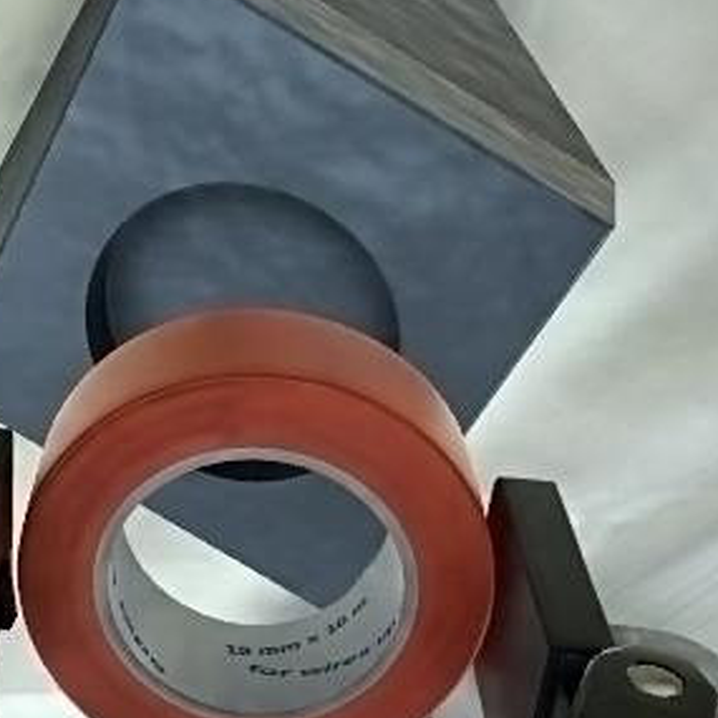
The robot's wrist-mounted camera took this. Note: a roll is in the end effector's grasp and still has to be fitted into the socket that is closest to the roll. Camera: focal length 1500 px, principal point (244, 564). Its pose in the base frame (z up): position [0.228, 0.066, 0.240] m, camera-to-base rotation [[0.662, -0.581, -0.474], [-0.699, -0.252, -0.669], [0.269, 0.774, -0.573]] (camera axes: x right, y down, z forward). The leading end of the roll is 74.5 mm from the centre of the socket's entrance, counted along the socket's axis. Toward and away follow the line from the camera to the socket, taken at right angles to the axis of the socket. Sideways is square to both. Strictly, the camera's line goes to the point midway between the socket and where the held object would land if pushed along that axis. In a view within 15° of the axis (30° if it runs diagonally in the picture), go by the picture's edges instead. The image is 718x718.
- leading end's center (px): (255, 508)
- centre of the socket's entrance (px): (239, 338)
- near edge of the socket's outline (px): (307, 197)
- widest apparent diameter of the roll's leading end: 435 px
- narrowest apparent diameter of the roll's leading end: 379 px
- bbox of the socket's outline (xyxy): [85, 182, 399, 481]
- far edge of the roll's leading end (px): (172, 673)
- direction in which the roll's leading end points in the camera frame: [0.01, -0.50, 0.87]
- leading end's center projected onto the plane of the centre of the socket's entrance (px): (347, 294)
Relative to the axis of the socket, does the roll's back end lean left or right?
right
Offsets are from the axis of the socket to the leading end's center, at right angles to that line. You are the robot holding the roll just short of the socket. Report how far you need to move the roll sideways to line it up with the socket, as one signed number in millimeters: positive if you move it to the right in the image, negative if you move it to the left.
-13 mm
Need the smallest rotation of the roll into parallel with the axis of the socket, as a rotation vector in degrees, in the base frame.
[-8, -7, 5]
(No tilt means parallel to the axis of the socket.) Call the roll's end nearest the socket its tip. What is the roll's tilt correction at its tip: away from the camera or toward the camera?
The tip needs 6° toward the camera.
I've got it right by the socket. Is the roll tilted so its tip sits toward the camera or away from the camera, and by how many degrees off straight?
Tip away from the camera, 6°
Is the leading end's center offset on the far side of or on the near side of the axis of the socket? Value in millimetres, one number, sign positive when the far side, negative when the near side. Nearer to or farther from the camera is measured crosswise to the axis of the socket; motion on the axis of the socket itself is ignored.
-16
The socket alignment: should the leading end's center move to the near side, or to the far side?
far side
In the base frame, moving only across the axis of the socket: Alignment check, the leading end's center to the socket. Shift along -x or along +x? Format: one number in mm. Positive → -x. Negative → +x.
19
